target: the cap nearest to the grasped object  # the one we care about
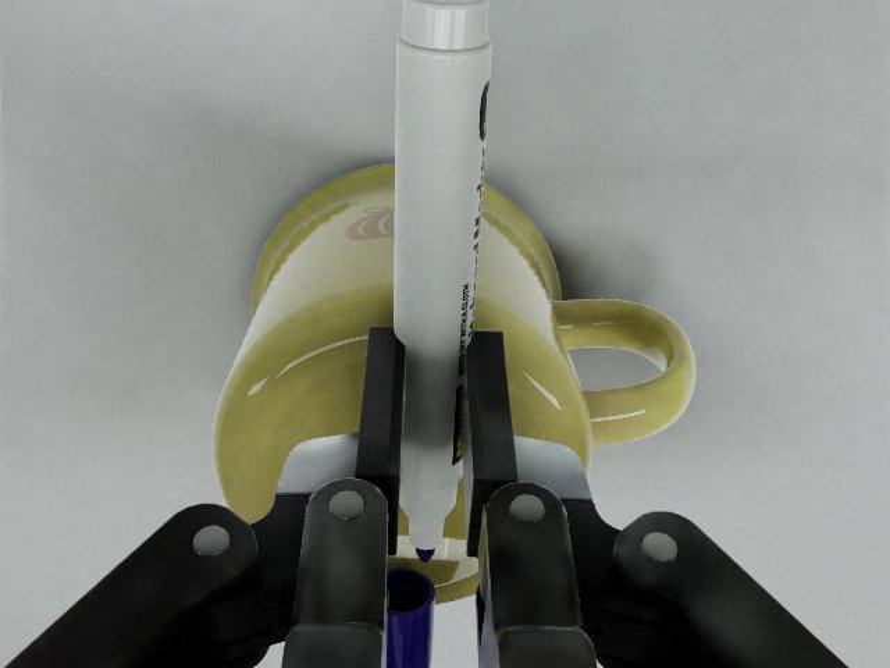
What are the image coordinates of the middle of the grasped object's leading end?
(424, 560)

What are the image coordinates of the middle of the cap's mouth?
(401, 591)

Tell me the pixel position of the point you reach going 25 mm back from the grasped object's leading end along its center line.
(427, 478)

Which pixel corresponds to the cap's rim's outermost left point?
(373, 590)

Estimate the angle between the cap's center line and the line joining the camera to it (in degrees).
47

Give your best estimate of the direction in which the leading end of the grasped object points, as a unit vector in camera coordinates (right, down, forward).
[-0.04, 0.83, 0.55]

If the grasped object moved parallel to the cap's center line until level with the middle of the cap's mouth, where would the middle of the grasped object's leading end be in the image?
(423, 599)

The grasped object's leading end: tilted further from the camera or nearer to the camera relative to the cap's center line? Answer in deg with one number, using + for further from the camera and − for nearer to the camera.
7

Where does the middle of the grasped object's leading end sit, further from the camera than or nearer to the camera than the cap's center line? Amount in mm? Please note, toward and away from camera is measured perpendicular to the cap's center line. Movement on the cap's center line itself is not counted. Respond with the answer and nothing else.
3 mm nearer

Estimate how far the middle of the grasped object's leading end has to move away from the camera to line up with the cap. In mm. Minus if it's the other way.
3

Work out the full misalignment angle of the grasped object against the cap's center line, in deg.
7
